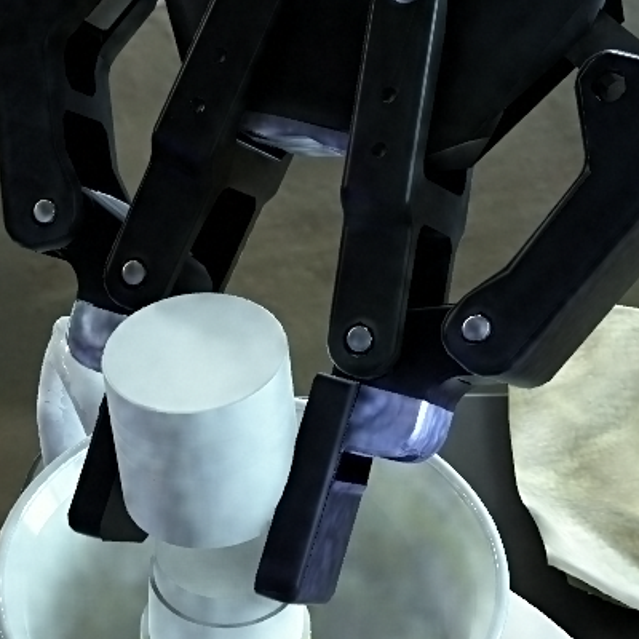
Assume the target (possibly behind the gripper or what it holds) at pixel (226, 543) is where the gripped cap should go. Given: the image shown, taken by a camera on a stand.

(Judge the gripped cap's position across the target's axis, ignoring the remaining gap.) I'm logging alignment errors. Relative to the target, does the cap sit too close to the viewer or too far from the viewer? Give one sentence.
It sits too far from the viewer.

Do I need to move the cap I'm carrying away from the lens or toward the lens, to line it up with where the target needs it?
I need to move it toward the lens.

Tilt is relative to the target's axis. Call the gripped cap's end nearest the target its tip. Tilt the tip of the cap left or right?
Left

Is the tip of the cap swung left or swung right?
It's swung right.

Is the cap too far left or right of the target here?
left

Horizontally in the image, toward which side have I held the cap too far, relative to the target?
The left.

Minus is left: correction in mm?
2.3 mm
